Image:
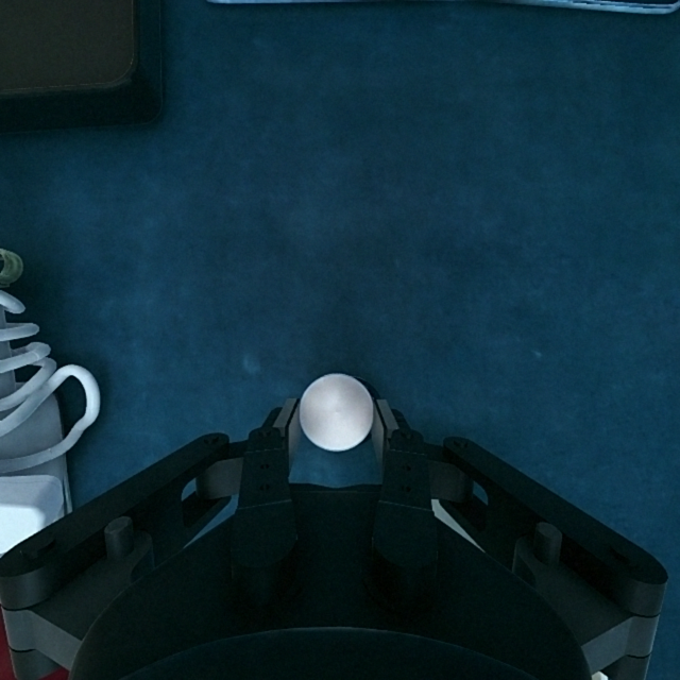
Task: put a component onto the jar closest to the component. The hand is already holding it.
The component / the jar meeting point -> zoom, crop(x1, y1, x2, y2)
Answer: crop(260, 310, 420, 470)
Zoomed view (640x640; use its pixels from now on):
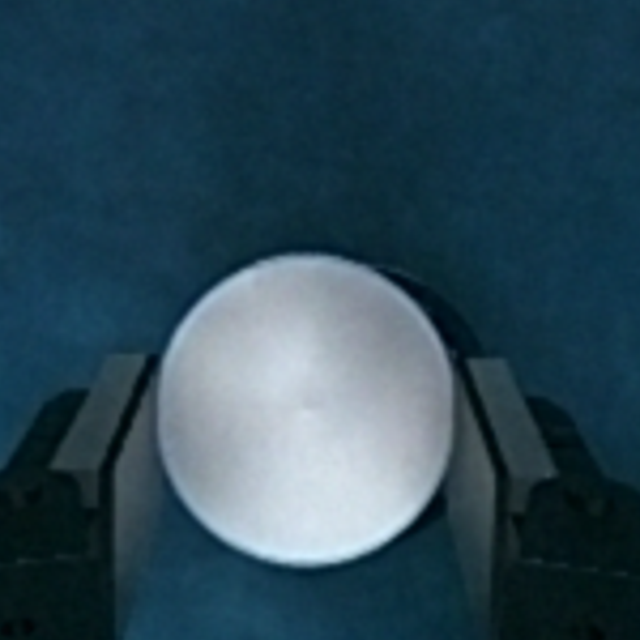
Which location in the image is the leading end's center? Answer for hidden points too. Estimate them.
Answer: (306, 396)
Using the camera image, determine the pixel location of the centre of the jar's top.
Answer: (363, 417)
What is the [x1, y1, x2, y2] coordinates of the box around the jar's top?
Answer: [239, 292, 487, 543]
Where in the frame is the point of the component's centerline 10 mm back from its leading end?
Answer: (306, 407)
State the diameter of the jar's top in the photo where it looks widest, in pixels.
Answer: 256
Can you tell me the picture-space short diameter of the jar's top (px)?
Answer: 247
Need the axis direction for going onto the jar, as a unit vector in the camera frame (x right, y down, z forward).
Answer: [0.00, 0.08, 1.00]
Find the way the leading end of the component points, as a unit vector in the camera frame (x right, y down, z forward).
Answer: [-0.01, 0.09, 1.00]
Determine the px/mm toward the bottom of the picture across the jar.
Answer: 7.1
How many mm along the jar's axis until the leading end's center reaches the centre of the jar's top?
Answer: Hard to tell when looking along the axis: roughly 0 to 8 mm. A side view would settle it.
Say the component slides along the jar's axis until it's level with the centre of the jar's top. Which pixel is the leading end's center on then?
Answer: (307, 392)
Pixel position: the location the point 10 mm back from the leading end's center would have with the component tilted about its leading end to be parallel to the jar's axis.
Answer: (305, 407)
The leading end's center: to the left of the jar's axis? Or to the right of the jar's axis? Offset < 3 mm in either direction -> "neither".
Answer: left
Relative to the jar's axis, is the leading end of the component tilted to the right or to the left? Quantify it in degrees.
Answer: 1 degree left
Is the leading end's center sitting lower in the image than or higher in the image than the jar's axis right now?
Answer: higher
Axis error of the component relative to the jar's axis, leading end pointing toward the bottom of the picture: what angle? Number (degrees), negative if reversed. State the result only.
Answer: 1
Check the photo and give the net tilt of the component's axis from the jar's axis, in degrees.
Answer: 1
